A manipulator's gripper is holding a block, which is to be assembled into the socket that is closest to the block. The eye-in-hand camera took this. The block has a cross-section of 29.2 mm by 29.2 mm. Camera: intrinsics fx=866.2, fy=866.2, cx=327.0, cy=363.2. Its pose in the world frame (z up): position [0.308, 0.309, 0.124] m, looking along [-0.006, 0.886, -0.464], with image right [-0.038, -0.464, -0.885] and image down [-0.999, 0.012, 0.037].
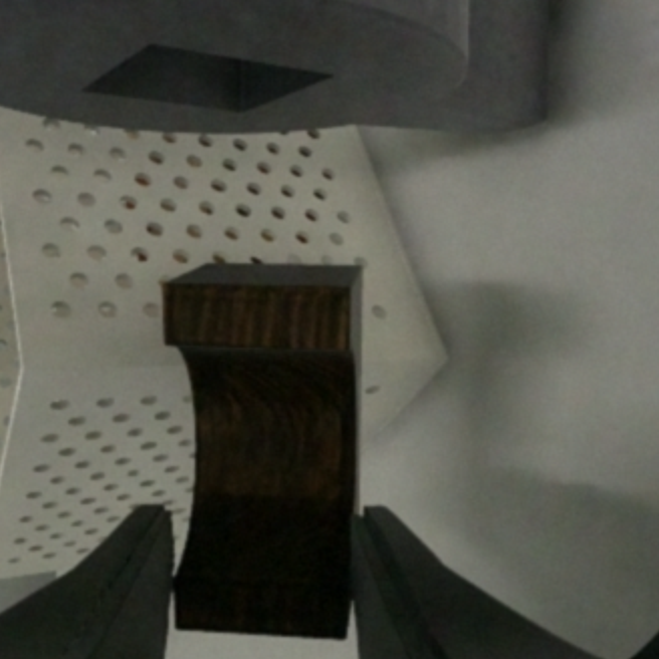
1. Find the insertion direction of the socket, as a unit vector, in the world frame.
[1.00, -0.07, 0.00]

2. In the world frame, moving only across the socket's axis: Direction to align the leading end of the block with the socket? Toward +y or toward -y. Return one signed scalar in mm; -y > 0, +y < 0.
-6.3

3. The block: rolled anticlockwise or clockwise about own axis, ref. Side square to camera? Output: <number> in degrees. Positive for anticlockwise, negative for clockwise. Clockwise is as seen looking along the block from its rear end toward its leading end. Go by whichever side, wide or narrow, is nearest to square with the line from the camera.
9.7

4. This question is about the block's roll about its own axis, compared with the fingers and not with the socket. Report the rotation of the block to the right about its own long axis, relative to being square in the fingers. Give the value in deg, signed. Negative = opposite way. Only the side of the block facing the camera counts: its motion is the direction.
-8.9

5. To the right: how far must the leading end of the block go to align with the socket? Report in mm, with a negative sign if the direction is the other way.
-10.7

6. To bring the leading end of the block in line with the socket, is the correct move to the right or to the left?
left

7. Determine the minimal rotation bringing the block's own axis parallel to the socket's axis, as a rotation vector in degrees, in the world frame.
[0, 4, 8]

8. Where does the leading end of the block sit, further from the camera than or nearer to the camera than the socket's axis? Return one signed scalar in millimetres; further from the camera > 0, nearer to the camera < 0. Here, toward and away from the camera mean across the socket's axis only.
-2.5

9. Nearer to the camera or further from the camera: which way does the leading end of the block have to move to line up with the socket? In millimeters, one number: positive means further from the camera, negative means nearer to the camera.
2.5

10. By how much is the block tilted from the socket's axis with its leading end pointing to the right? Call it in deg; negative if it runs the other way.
-0.3

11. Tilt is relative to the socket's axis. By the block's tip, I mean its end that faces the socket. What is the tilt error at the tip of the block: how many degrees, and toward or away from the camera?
9.3° toward the camera

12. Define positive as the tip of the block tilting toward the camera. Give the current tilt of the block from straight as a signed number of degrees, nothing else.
9.3

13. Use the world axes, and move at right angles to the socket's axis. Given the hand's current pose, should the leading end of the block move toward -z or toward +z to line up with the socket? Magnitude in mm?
+z, 9.0 mm
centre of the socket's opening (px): [203, 83]
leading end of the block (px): [270, 273]
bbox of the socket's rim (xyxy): [79, 43, 336, 112]
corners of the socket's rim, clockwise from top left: [79, 90], [150, 43], [336, 75], [243, 112]
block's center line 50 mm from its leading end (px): [273, 549]
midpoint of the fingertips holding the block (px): [267, 498]
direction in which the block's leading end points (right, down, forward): [0.01, -0.97, -0.23]
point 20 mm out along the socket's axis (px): [205, 204]
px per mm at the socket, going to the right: 6.1
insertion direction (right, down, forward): [-0.01, -1.00, -0.07]

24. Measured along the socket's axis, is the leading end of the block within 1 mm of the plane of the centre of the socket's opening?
no
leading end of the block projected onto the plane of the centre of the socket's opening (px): [268, 80]
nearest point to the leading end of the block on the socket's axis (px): [206, 273]
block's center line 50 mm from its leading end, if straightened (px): [273, 566]
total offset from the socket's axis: 11.0 mm
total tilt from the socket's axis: 9.3°
